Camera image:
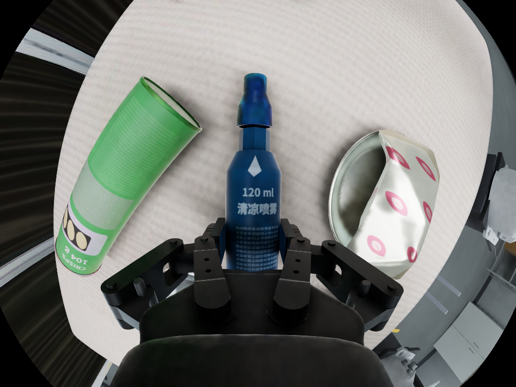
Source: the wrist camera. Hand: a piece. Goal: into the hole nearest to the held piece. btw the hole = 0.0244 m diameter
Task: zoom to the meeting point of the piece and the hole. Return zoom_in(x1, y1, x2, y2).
zoom_in(180, 100, 320, 240)
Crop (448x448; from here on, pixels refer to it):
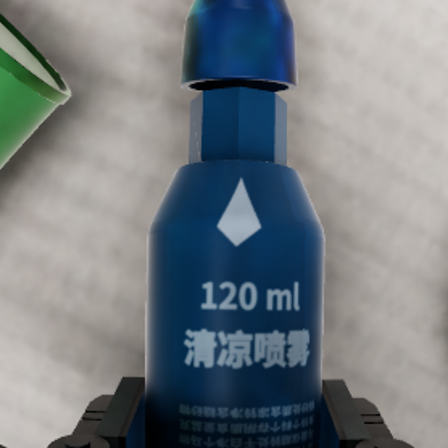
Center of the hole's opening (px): [238, 86]
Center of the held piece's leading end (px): [238, 102]
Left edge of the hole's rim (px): [188, 86]
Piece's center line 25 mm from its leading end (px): [236, 201]
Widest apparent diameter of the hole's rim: 99 px
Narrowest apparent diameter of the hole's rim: 14 px
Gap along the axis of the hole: 4 mm
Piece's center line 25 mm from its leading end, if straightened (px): [237, 202]
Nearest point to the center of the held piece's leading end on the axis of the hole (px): [238, 102]
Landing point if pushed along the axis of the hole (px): [239, 85]
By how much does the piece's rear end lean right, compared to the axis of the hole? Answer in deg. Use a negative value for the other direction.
0
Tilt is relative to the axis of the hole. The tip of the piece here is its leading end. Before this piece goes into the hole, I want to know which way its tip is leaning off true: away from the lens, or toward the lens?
Away from the lens
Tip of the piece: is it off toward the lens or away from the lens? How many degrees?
Away from the lens, 11°
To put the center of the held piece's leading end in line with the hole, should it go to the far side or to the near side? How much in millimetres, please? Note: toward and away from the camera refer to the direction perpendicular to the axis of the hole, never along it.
Unclear from this view: somewhere between 7 mm to the near side and 6 mm to the far side. A closer look or another angle would help.
